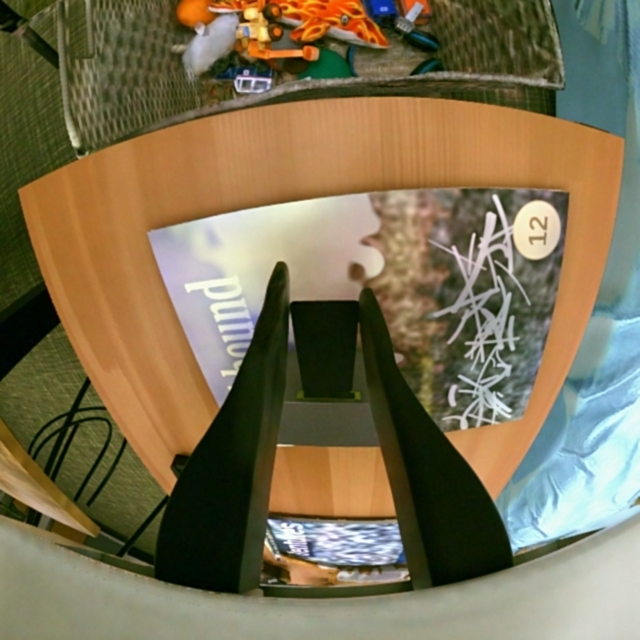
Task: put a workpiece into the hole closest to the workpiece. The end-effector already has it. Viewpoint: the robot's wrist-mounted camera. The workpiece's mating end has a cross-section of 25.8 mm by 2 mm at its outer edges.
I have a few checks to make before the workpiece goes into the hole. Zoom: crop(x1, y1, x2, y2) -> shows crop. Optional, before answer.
crop(230, 240, 440, 450)
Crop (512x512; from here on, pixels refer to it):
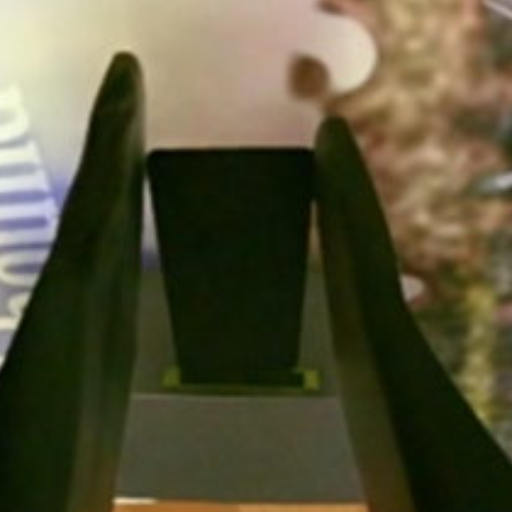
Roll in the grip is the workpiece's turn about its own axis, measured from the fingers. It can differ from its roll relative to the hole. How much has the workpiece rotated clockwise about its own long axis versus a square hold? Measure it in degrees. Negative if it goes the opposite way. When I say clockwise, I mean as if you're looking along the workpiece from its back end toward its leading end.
0.2
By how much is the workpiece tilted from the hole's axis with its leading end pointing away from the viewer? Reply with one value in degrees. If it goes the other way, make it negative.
17.9
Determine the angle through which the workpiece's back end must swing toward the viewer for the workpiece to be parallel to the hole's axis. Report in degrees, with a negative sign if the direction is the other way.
-17.9
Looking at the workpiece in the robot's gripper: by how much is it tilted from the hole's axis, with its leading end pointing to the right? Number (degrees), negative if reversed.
0.7
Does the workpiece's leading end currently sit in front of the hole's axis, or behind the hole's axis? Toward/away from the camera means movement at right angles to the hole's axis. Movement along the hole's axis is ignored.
in front
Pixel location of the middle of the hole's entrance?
(240, 378)
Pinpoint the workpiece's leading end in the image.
(238, 367)
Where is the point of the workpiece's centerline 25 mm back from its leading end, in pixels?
(236, 305)
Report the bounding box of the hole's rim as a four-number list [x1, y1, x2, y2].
[176, 369, 304, 387]
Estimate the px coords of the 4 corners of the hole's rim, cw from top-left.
(178, 369), (304, 371), (304, 387), (176, 384)
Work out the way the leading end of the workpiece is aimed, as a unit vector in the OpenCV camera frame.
[0.04, 0.65, 0.76]
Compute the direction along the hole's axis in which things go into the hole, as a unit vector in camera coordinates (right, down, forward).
[0.02, 0.85, 0.52]
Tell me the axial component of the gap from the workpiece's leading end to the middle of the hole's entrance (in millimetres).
7
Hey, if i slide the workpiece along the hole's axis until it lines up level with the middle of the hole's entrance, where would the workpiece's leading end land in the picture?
(238, 390)
